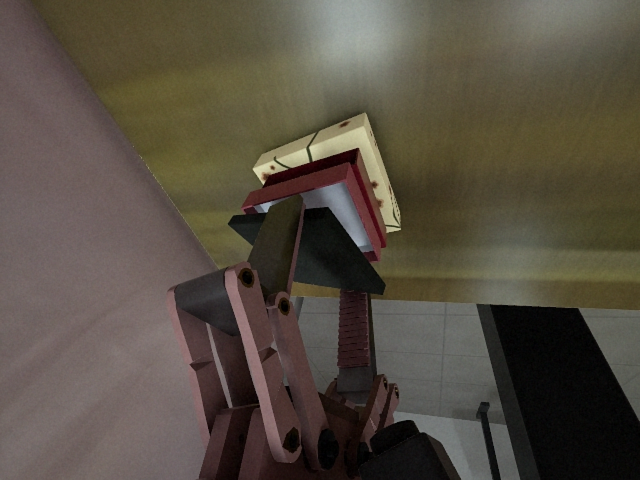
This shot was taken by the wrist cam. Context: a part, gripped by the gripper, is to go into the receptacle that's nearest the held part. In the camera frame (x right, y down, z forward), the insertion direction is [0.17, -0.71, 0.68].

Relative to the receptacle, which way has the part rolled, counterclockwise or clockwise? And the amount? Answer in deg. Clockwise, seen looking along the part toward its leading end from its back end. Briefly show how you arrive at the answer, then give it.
Across its leading end, its midline runs from (272, 211) to (336, 278)
Matched to the receptacle, that would run from (277, 210) to (332, 278)
So it's rolled about 5° counterclockwise
=> 5 degrees counterclockwise
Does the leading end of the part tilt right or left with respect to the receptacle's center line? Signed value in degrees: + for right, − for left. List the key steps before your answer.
Leading end at (309, 249)
10 mm back along its center line: (303, 262)
If it were straight, that would be at (306, 261)
The difference has a component of 2.6 px left
At about 1.57 px/mm, that's 2.6 / 1.57 = 1.7 mm
Its back end leans asin(1.7 / 10) = 10° that way, so its leading end points right
=> 10
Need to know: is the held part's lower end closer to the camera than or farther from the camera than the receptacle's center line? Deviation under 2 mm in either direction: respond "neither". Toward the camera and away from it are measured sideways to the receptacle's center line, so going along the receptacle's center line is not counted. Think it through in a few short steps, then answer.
Leading end at (309, 249), receptacle at (312, 235)
Gap along the axis ≈ 29.2 mm
Pushed straight in, it lands at (317, 220)
Its miss has a component of 16.2 px closer to the camera
Scale that way ≈ 0.94 px/mm
Offset = 16.2 / 0.94 = 17.2 mm
=> Closer
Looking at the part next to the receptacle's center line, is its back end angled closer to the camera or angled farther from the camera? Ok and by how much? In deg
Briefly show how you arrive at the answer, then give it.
Leading end at (309, 249)
10 mm back along its center line: (303, 262)
If it were straight, that would be at (306, 261)
The difference has a component of 2.6 px farther from the camera
At about 0.96 px/mm, that's 2.6 / 0.96 = 2.7 mm
Its back end leans asin(2.7 / 10) = 16° that way, so its leading end points closer to the camera
=> 16 degrees farther
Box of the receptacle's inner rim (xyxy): [242, 180, 378, 273]
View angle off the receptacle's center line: 47 degrees
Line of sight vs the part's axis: 66 degrees
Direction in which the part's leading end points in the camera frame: [0.38, -0.81, 0.45]
